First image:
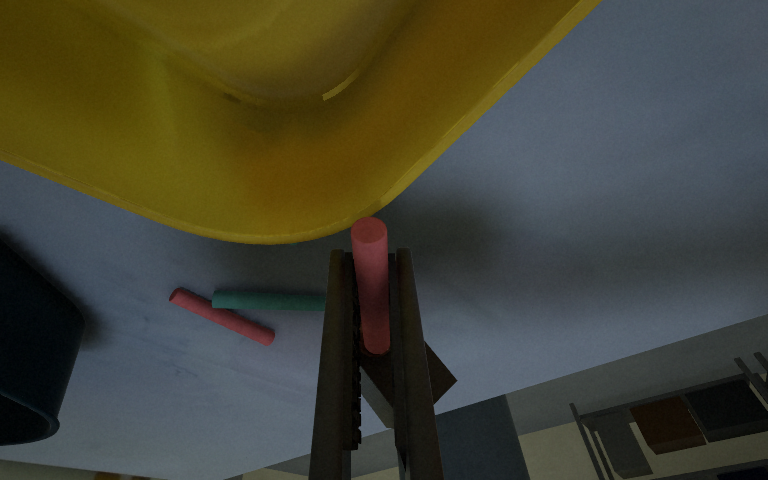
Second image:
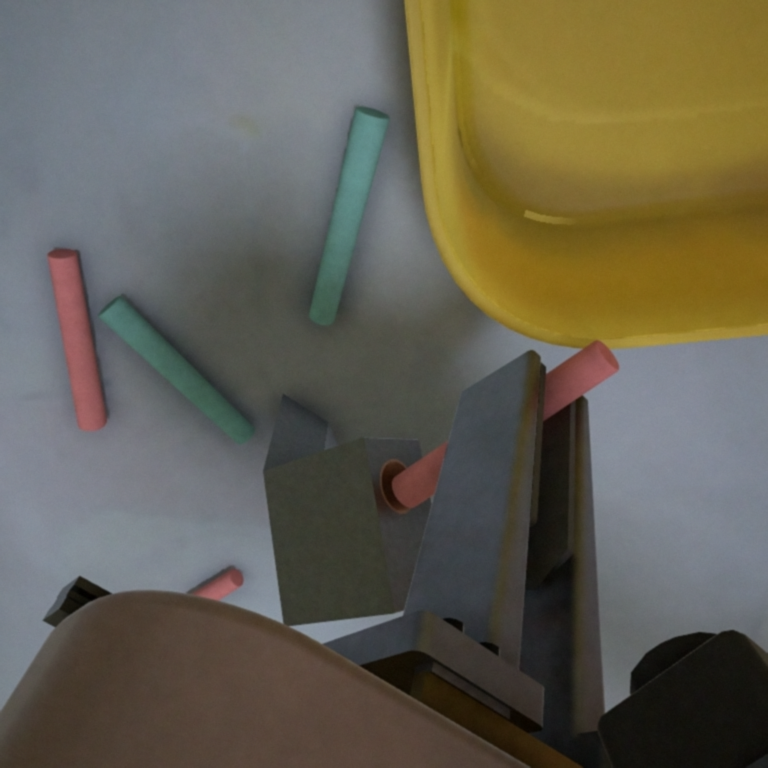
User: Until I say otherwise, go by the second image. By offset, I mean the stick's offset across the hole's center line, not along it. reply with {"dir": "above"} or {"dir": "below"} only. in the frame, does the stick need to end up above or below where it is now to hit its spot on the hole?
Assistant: {"dir": "above"}
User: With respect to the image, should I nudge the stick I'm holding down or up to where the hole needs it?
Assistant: up
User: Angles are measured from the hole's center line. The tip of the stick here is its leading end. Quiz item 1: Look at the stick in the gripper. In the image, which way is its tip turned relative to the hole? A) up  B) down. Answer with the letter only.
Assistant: B
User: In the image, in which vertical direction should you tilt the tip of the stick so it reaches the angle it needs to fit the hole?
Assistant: Up
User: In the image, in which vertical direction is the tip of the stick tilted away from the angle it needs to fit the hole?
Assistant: Down
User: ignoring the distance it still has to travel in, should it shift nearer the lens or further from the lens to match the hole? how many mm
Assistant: further from the lens, 2 mm
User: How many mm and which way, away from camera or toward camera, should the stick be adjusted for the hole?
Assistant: 2 mm away from the camera.
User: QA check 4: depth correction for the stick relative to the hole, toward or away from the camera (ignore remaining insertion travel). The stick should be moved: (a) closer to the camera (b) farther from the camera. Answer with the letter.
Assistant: b
